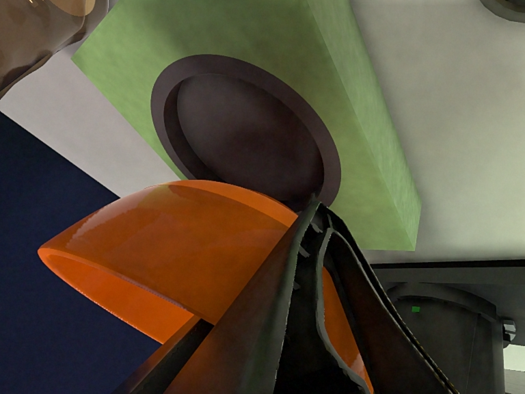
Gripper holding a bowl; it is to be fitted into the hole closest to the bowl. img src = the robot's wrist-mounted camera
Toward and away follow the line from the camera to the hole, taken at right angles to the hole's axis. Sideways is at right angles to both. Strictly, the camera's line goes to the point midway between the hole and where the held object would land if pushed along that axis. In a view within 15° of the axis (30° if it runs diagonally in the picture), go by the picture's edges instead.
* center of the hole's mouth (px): x=239, y=157
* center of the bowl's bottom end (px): x=258, y=227
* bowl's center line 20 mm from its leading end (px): x=239, y=265
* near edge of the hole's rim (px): x=269, y=92
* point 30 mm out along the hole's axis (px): x=206, y=204
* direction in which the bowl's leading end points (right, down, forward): [0.40, -0.72, 0.56]
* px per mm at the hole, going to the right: 2.1
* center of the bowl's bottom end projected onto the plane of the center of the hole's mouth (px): x=278, y=191
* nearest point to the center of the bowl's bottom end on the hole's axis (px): x=214, y=192
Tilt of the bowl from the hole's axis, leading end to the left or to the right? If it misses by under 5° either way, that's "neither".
neither
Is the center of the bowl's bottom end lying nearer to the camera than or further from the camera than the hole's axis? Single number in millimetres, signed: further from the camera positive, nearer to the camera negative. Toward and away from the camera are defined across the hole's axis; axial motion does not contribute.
6.5
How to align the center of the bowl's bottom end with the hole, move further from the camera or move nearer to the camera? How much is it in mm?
6.5 mm nearer
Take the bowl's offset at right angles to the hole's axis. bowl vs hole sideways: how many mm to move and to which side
24.9 mm, left
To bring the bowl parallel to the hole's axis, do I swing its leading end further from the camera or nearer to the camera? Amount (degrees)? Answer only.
0°
